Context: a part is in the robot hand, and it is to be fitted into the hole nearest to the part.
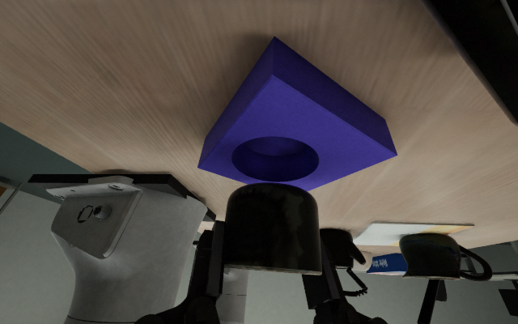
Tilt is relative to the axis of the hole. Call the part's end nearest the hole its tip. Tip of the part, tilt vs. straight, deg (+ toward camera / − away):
2°
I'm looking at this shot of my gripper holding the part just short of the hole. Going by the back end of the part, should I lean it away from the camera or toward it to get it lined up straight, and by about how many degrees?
Toward the camera, 2°
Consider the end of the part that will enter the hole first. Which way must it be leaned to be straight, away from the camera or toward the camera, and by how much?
Away from the camera, 2°
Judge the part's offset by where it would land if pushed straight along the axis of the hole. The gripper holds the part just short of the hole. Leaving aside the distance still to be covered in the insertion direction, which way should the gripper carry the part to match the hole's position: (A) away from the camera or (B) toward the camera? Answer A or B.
B
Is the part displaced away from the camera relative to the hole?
Yes
